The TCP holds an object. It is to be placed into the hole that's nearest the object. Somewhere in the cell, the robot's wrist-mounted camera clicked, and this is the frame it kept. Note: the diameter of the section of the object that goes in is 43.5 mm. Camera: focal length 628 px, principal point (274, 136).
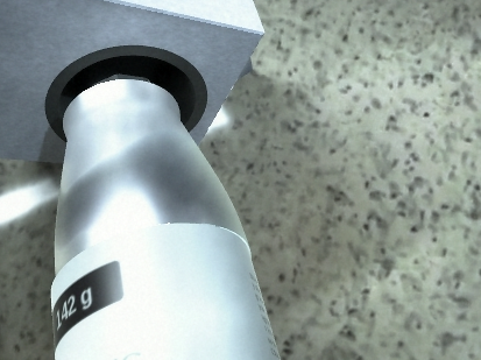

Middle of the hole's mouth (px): (129, 106)
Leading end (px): (121, 101)
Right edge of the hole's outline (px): (197, 96)
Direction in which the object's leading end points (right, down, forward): [-0.28, -0.75, 0.60]
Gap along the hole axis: 3.2 mm
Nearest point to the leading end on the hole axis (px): (130, 113)
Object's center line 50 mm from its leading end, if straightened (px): (140, 227)
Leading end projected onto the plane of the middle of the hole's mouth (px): (120, 94)
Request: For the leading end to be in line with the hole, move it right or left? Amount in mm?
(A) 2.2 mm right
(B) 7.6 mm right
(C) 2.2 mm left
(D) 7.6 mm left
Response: A
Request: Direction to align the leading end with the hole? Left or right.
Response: Right
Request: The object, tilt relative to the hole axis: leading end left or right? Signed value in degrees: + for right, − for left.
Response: -1
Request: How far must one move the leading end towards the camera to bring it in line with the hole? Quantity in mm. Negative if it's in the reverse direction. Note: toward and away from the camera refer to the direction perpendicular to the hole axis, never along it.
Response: -6.2
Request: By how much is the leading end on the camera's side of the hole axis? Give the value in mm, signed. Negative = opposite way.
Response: 6.2
